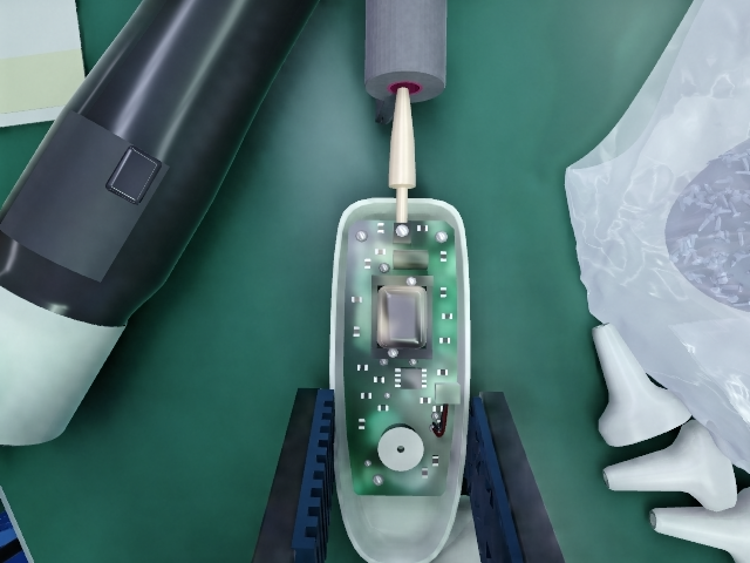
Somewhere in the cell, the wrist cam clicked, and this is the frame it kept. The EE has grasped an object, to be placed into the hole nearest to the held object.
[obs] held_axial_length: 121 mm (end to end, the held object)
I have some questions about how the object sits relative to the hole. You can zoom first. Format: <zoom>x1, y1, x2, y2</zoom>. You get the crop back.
<zoom>340, 40, 480, 180</zoom>
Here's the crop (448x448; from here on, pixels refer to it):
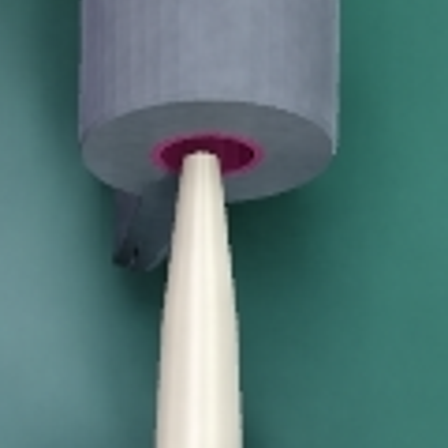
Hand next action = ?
Move the object 1 mm right and 2 mm to the far side. Then guide it straight in.
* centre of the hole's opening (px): [207, 155]
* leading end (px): [200, 159]
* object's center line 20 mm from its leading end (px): [198, 413]
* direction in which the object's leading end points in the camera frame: [0.01, -1.00, 0.02]
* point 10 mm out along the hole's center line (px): [205, 280]
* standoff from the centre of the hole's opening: 1 mm
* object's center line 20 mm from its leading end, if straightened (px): [197, 414]
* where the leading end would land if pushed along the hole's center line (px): [201, 143]
